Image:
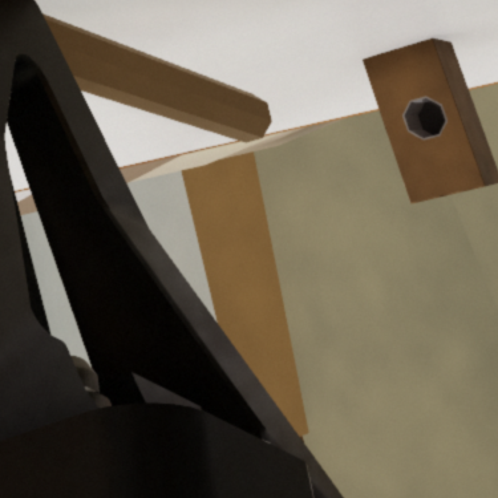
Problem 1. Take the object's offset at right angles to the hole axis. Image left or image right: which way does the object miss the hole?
Image left
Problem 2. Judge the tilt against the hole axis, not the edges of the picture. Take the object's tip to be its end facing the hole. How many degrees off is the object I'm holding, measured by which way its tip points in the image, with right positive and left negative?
6.2°
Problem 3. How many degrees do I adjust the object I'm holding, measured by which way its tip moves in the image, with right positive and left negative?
-6.2°
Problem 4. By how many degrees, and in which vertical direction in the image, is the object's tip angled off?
9.3° down
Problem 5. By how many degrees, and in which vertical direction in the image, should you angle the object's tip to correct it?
9.3° up
